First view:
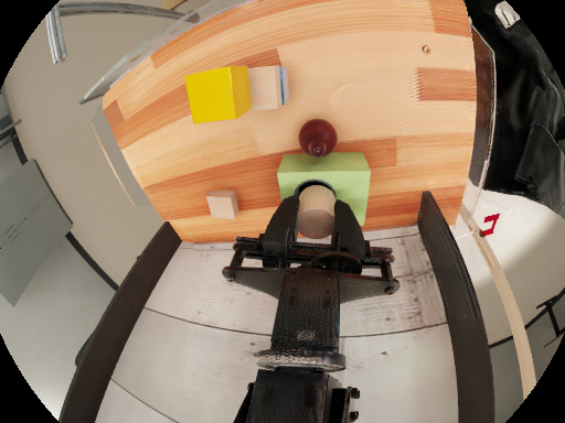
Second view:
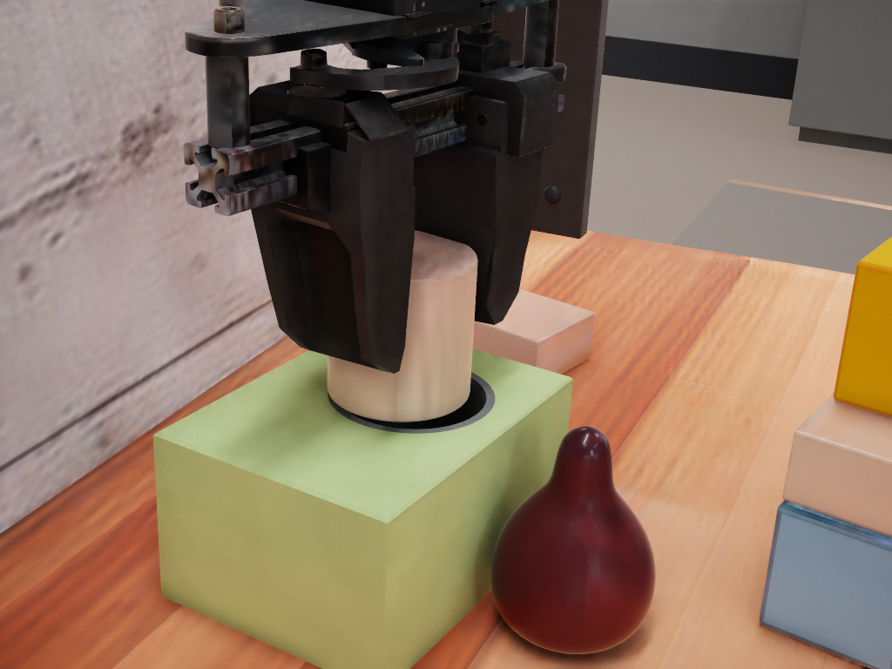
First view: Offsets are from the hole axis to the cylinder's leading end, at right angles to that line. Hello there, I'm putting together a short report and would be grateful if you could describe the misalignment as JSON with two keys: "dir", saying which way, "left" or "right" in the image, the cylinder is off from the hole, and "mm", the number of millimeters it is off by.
{"dir": "right", "mm": 2.0}
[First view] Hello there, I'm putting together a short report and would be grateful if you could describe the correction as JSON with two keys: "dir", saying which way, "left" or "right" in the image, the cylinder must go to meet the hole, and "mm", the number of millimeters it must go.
{"dir": "left", "mm": 2.0}
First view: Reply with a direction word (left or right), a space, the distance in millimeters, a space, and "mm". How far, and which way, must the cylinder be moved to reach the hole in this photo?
left 2.0 mm
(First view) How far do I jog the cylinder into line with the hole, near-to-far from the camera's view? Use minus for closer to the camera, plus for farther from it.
-1.9 mm
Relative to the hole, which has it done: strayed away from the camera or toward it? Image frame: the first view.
away
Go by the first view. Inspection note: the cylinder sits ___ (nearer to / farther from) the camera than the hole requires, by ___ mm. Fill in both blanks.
Farther from, 1.9 mm
